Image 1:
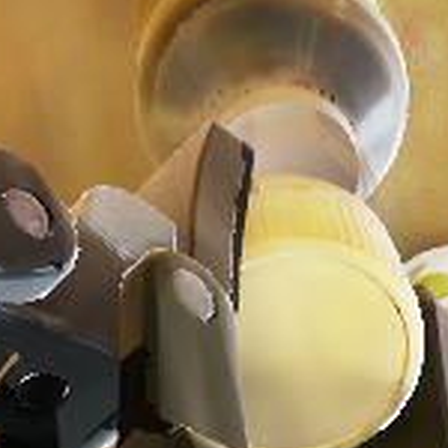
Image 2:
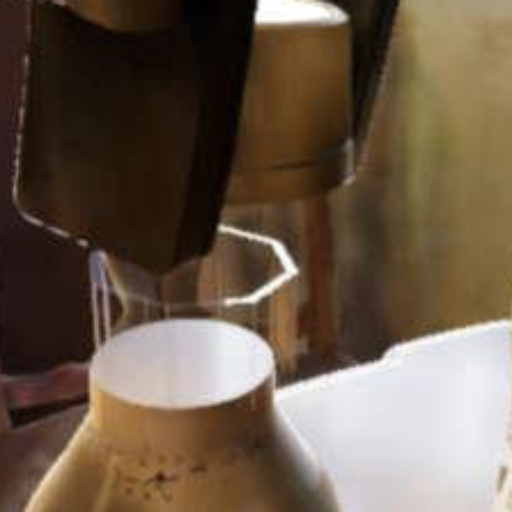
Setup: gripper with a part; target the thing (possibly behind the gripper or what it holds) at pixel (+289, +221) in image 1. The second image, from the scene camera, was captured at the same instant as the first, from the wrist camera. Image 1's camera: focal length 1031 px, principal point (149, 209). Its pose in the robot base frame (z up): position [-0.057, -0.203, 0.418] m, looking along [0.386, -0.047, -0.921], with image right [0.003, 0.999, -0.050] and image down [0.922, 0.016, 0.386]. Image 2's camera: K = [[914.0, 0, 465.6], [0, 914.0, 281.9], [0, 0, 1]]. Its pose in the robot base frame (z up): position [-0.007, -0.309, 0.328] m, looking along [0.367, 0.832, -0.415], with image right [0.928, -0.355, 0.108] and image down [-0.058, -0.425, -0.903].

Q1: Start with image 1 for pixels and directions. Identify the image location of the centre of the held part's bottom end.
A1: (276, 286)

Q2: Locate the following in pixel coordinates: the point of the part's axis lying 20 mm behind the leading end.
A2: (290, 360)

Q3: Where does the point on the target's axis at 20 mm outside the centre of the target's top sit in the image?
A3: (300, 281)

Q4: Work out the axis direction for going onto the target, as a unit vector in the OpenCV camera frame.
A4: [0.05, -0.39, 0.92]

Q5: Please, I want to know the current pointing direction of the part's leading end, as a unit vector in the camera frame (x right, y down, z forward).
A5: [0.03, -0.38, 0.93]

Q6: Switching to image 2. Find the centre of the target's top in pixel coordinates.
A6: (194, 262)

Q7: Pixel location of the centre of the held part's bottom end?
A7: (221, 163)

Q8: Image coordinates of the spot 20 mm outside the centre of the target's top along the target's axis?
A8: (192, 120)

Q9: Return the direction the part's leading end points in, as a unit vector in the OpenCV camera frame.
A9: [-0.09, 0.91, 0.40]

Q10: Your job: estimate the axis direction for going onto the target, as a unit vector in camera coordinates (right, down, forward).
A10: [-0.11, 0.90, 0.42]

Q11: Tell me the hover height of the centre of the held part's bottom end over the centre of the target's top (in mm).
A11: 15 mm

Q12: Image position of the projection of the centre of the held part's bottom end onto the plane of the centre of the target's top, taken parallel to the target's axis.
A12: (222, 269)

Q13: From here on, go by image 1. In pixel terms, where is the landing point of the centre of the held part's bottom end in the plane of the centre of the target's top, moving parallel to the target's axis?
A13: (270, 241)

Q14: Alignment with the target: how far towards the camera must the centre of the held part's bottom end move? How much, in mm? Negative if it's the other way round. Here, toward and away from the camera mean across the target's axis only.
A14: +3

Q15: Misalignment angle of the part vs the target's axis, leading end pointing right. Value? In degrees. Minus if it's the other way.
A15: -1

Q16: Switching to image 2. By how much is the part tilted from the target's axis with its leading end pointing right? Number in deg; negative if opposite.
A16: +1
